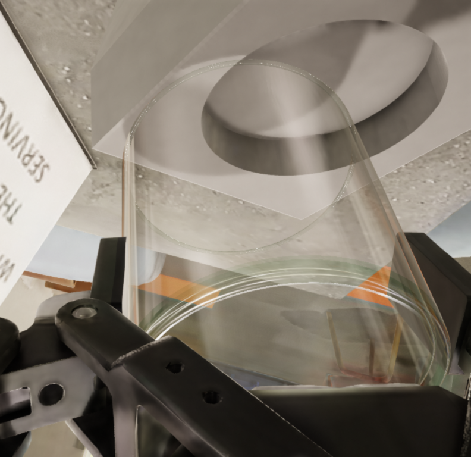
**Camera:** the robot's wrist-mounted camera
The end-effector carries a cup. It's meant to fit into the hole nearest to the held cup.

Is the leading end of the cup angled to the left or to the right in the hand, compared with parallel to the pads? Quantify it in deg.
1 degree right

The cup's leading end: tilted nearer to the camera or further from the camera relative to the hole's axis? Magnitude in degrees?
22 degrees further

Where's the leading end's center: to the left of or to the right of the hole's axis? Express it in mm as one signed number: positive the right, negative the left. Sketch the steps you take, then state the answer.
Leading end at (238, 167), hole at (320, 111)
Gap along the axis ≈ 17.2 mm
Pushed straight in, it lands at (232, 127)
Its miss has a component of 89.4 px to the left
Scale that way ≈ 2.85 px/mm
Offset = 89.4 / 2.85 = 31.4 mm
Answer: -31.4

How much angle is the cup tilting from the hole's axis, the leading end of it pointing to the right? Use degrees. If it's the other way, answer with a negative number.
-4

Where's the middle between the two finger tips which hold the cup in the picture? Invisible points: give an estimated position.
(254, 250)

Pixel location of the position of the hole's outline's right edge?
(447, 83)

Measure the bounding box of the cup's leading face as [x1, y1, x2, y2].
[122, 57, 355, 252]

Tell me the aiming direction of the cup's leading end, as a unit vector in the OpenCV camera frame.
[-0.03, -0.65, 0.76]

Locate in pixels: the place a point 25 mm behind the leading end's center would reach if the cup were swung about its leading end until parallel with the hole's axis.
(247, 231)
